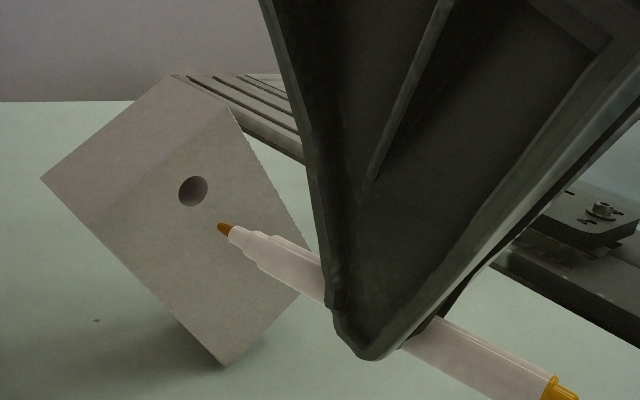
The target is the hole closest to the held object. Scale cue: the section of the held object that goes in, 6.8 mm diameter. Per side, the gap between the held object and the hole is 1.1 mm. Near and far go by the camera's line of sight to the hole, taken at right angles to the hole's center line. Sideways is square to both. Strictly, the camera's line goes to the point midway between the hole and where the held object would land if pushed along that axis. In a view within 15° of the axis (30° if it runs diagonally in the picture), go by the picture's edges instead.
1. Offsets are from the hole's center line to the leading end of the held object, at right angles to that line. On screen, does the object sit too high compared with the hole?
No
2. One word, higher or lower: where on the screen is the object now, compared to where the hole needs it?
lower
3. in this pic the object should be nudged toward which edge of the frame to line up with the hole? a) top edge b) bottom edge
a
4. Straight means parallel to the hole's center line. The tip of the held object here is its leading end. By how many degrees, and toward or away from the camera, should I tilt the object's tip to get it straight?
7 degrees, away from the camera.
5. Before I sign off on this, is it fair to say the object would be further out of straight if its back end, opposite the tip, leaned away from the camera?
Yes
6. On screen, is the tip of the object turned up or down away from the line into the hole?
down
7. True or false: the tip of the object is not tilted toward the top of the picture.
True
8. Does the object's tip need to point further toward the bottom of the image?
No
